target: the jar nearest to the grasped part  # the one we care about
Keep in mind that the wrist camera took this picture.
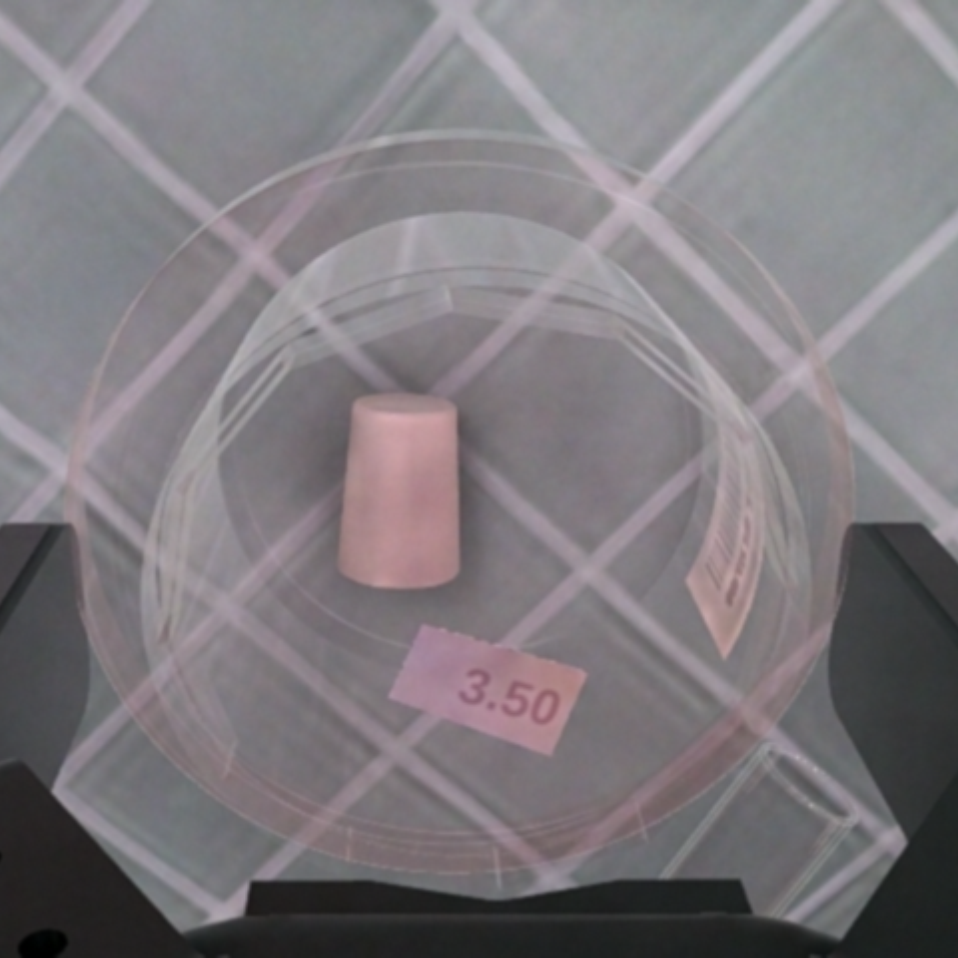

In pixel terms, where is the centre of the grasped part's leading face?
[457, 510]

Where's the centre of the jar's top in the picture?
[475, 617]

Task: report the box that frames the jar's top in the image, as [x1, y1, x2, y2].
[157, 302, 794, 888]

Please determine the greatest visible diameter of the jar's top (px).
638 px

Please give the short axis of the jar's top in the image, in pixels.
578 px

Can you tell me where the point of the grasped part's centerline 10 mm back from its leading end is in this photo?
[460, 545]

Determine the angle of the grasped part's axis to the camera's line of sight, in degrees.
22°

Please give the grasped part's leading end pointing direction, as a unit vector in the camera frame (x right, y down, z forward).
[-0.01, -0.35, 0.94]

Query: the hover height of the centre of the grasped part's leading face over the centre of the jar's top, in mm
3.6 mm

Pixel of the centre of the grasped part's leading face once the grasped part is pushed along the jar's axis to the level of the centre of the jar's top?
[456, 499]

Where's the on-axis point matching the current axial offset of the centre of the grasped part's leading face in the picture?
[477, 630]

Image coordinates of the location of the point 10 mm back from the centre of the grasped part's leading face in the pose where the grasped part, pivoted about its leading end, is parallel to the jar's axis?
[460, 543]

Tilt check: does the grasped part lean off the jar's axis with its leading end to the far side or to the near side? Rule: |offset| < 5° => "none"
none

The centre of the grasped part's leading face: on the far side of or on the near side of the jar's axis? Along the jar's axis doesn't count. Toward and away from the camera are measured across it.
near side

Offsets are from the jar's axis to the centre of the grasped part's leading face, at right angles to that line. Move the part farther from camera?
Yes

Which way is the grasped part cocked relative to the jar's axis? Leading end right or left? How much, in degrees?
0°

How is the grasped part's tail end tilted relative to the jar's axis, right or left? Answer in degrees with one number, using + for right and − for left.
0

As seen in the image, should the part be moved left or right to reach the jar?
Right
